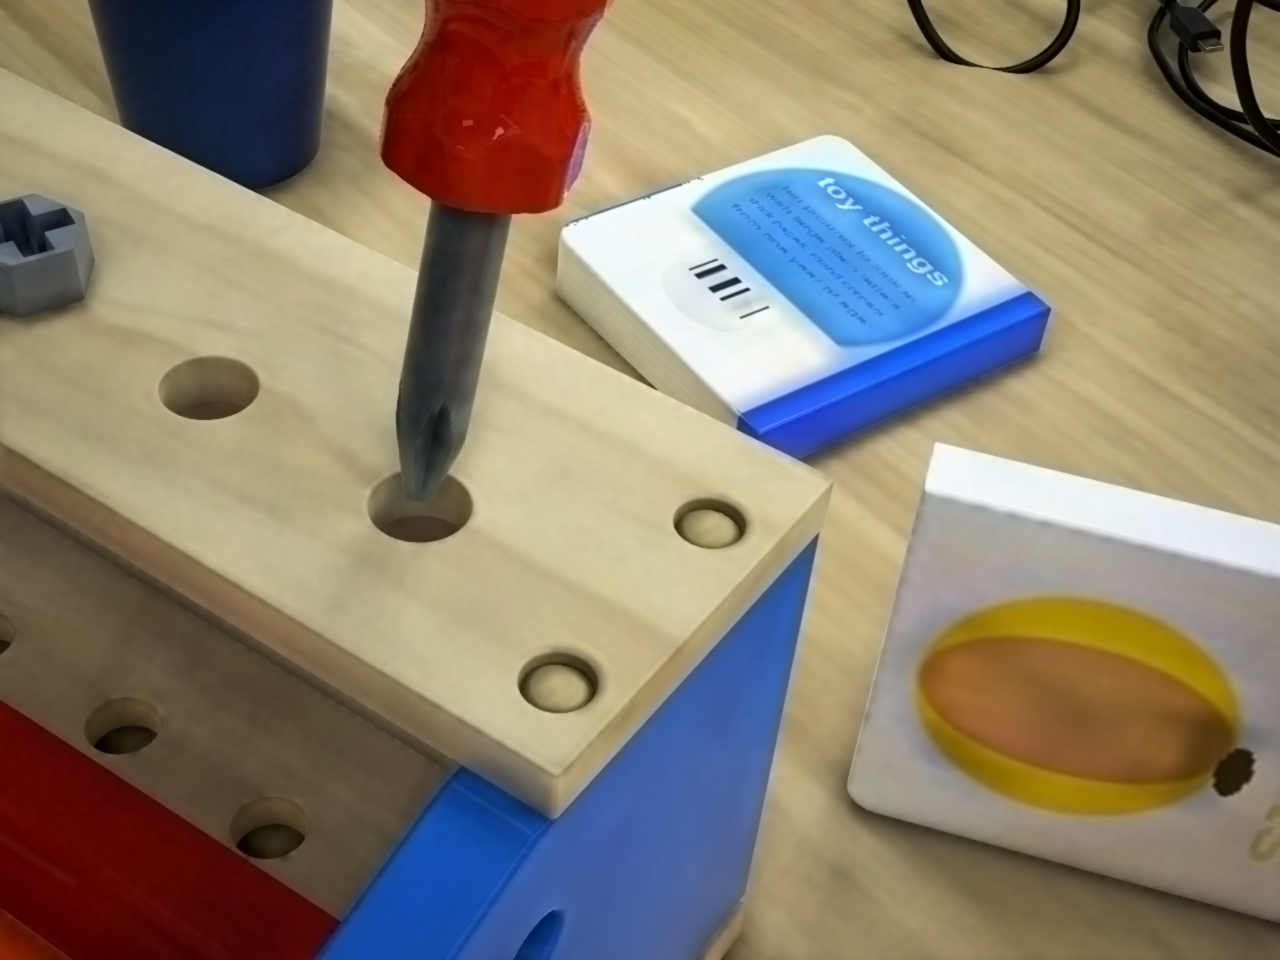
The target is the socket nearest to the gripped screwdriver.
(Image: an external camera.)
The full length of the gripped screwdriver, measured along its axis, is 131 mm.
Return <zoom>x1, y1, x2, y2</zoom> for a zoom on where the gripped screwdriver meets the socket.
<zoom>270, 330, 560, 620</zoom>
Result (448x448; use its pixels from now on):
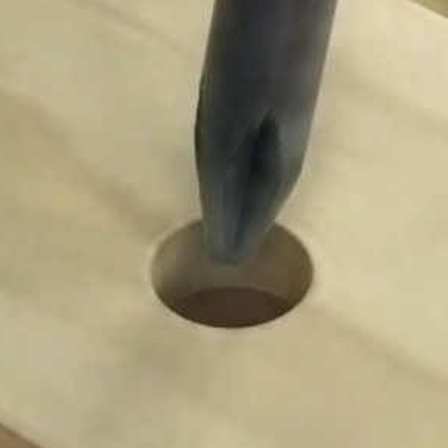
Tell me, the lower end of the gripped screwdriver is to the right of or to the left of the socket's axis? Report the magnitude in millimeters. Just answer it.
Left, 0.3 mm
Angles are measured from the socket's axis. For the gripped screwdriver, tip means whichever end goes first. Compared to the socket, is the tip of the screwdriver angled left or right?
Left.
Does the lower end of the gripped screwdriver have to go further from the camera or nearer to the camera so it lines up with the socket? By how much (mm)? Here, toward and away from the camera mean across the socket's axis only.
Further, 0.6 mm
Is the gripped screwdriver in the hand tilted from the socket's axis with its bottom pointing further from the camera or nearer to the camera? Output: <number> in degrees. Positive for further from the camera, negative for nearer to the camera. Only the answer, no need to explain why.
-4.7
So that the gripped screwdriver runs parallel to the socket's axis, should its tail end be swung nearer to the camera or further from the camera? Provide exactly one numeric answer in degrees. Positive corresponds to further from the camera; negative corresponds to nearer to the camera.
-4.7
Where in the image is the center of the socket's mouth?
(231, 269)
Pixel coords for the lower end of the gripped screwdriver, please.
(228, 254)
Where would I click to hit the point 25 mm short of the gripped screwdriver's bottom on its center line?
(270, 29)
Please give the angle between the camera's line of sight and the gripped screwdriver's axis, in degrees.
51.6°
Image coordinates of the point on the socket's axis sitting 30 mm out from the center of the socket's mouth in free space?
(231, 12)
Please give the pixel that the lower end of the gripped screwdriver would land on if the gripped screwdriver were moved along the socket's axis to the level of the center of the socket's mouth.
(228, 273)
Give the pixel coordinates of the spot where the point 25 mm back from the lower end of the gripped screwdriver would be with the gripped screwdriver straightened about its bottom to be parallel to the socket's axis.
(227, 41)
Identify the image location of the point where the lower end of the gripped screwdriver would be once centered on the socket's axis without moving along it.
(231, 250)
